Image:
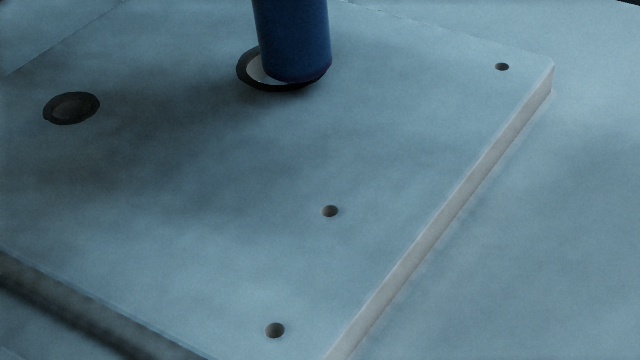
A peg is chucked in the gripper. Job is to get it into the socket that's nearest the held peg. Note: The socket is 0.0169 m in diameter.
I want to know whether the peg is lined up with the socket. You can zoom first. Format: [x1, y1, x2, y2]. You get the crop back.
[170, 0, 390, 220]
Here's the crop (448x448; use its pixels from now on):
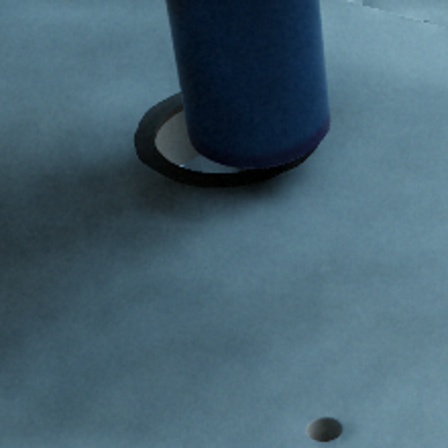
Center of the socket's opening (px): [228, 131]
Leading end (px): [259, 127]
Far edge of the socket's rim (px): [225, 91]
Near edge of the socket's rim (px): [231, 173]
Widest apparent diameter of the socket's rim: 148 px
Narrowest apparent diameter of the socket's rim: 80 px
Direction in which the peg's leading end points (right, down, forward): [0.09, 0.72, 0.69]
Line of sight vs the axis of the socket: 57°
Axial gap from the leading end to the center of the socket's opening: 4.0 mm
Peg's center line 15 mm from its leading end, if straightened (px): [250, 7]
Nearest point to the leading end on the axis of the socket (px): [225, 101]
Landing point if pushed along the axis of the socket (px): [262, 157]
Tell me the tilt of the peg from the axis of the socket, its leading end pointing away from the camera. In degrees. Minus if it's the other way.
3
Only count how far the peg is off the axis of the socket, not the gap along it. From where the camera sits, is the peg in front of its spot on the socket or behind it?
in front
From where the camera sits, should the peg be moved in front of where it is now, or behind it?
behind
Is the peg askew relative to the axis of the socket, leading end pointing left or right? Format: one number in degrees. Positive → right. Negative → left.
2
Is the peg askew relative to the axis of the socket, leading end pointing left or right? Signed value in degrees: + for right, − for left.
2
